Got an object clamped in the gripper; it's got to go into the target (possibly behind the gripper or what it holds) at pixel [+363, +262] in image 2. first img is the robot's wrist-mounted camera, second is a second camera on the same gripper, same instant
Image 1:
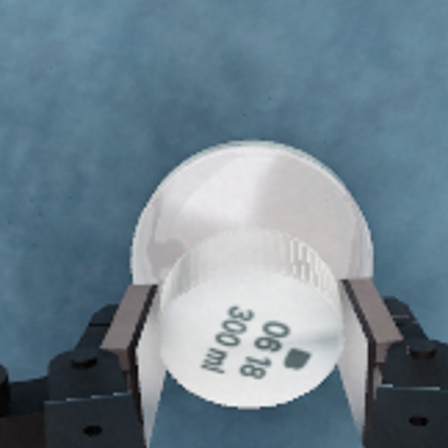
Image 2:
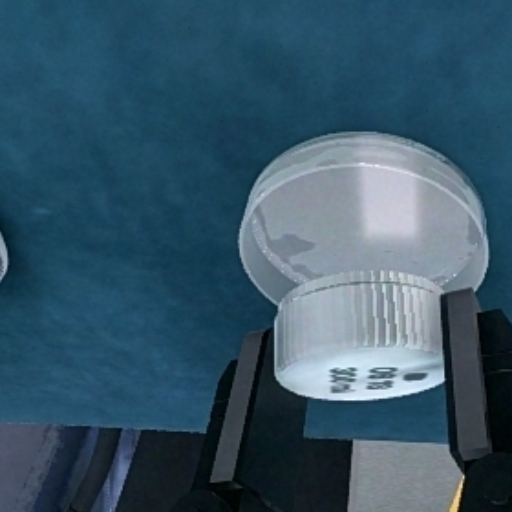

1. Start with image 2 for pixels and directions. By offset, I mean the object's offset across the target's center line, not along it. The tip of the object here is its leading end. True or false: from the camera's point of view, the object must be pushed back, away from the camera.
False

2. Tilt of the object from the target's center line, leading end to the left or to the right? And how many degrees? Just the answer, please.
left, 7°

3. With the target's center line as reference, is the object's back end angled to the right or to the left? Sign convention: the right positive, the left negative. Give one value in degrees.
7

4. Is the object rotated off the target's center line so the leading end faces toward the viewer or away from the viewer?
toward

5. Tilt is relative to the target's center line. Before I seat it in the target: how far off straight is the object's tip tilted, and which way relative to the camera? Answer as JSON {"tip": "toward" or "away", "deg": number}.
{"tip": "toward", "deg": 14}

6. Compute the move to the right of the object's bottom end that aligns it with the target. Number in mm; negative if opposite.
-0.8
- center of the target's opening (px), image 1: (252, 267)
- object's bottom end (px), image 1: (249, 297)
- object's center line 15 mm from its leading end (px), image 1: (251, 339)
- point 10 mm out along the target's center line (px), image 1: (252, 282)
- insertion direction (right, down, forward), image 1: [0.00, -0.23, 0.97]
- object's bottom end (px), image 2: (363, 306)
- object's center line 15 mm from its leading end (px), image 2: (367, 368)
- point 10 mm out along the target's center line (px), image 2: (361, 294)
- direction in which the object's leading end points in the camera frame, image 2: [-0.07, -0.90, 0.44]
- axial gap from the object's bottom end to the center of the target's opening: 11.0 mm
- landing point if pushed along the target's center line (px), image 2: (366, 271)
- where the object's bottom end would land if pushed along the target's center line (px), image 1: (249, 280)

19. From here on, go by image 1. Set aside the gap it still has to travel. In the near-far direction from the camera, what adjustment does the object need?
Move it nearer the camera.

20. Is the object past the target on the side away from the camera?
Yes
